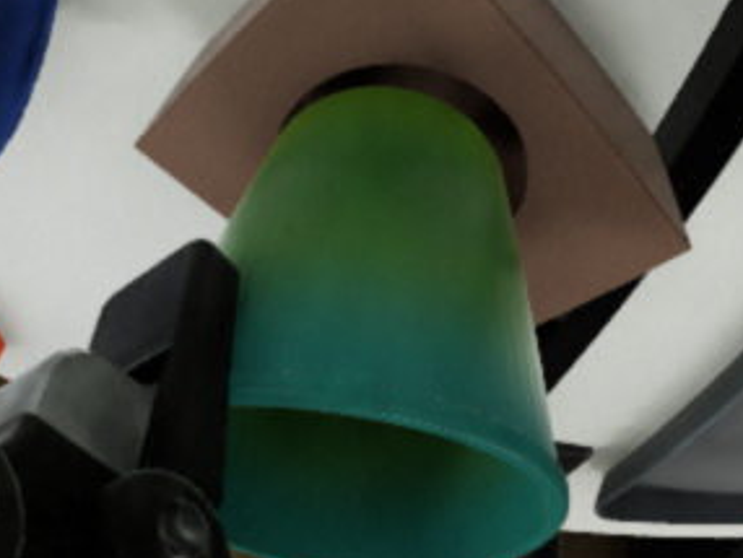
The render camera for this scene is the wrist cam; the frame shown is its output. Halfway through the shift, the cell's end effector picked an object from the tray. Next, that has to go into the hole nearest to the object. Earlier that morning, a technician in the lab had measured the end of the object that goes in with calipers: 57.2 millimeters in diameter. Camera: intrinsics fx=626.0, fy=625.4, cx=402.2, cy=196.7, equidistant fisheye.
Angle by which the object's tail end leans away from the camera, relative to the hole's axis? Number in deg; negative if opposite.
-1.3
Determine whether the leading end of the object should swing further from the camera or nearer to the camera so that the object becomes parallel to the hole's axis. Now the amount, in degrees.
nearer, 1.3°
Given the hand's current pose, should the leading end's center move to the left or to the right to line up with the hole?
right
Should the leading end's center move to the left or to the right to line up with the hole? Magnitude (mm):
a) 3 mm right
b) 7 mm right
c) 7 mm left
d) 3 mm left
a
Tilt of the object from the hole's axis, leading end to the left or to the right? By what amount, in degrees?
left, 0.4°
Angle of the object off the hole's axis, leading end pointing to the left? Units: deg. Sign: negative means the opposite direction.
0.4
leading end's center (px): (385, 183)
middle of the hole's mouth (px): (399, 176)
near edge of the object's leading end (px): (401, 84)
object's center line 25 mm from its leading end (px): (372, 263)
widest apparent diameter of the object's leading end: 228 px
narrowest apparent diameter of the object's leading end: 179 px
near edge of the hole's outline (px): (419, 65)
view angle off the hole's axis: 39.4°
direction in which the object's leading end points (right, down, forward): [0.08, -0.64, 0.77]
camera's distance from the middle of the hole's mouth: 14.2 cm
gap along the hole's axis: 3 mm
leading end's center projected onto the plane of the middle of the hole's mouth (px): (387, 174)
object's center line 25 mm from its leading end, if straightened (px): (371, 265)
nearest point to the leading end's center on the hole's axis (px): (398, 185)
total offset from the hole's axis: 3 mm
